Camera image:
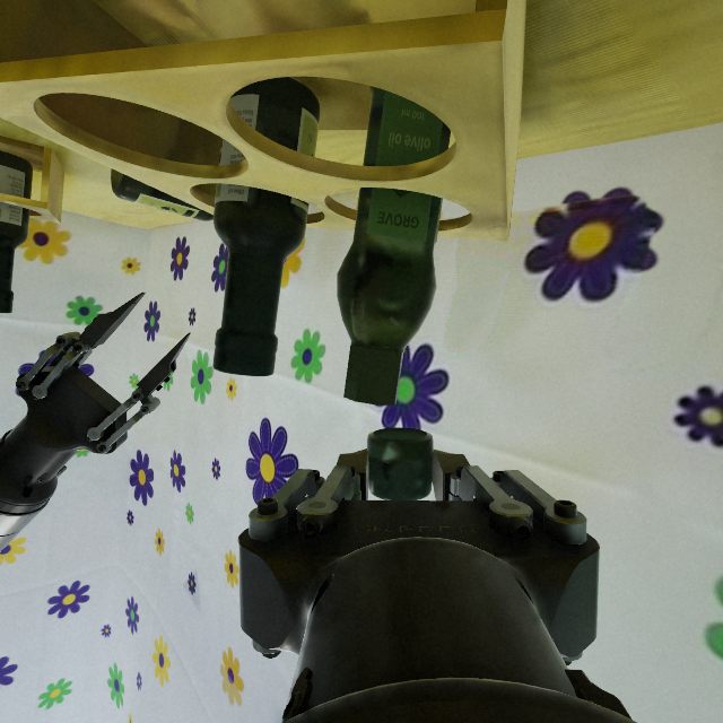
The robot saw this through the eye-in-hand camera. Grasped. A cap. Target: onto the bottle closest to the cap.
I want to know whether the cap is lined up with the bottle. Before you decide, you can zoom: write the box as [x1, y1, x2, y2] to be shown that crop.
[270, 320, 490, 540]
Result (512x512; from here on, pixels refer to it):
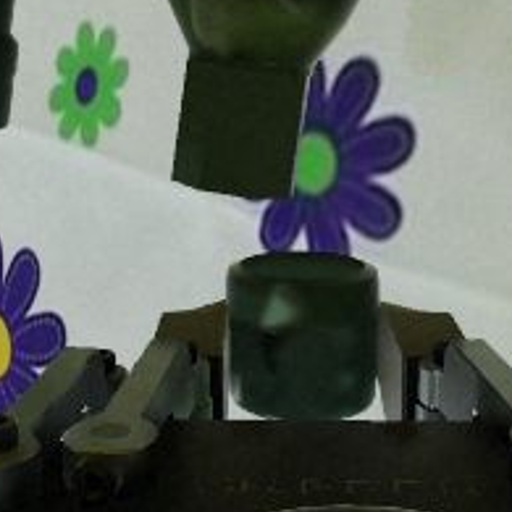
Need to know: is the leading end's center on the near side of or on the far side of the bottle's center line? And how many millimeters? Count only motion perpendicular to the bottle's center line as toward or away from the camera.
Hard to tell from this view: somewhere between 9.0 mm to the near side and 6.0 mm to the far side. A closer look or another angle would help.
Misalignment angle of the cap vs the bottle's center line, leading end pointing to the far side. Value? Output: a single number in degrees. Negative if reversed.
0
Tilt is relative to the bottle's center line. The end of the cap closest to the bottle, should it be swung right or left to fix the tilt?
It should be swung right.
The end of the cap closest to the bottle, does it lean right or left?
It leans left.
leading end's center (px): [302, 263]
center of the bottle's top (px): [233, 186]
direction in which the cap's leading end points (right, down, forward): [-0.01, -1.00, -0.07]
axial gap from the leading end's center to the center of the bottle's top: 13.9 mm
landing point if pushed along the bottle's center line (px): [311, 197]
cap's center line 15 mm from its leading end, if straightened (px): [292, 333]
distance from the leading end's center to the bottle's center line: 16.3 mm
